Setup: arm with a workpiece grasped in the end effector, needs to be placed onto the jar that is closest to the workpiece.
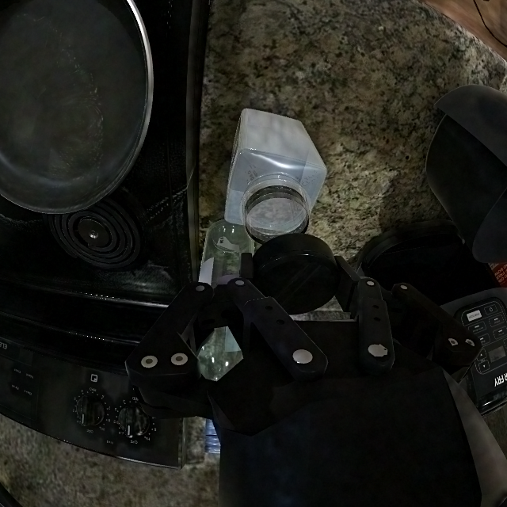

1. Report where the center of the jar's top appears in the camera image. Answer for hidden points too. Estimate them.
[277, 224]

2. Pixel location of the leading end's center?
[292, 266]

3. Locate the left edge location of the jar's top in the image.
[243, 229]

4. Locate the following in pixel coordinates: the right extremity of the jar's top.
[311, 219]

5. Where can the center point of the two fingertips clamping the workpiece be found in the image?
[290, 265]

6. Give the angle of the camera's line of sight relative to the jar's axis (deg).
40°

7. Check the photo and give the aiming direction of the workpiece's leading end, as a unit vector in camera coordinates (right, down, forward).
[-0.01, -0.65, 0.76]

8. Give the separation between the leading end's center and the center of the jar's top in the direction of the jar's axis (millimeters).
34 mm

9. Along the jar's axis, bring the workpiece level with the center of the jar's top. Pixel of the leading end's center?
[287, 231]

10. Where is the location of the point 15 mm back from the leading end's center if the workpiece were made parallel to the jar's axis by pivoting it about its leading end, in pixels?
[295, 285]

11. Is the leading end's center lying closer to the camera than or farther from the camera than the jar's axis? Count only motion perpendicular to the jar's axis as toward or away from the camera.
farther

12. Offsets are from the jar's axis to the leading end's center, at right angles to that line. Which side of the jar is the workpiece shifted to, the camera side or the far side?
The far side, 8 mm.

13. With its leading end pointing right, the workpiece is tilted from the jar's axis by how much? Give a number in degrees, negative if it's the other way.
-1

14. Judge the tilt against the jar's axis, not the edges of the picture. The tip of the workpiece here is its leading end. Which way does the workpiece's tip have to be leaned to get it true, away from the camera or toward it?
Toward

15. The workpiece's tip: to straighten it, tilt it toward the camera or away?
Toward, by 6°.

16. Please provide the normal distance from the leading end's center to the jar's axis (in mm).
10 mm
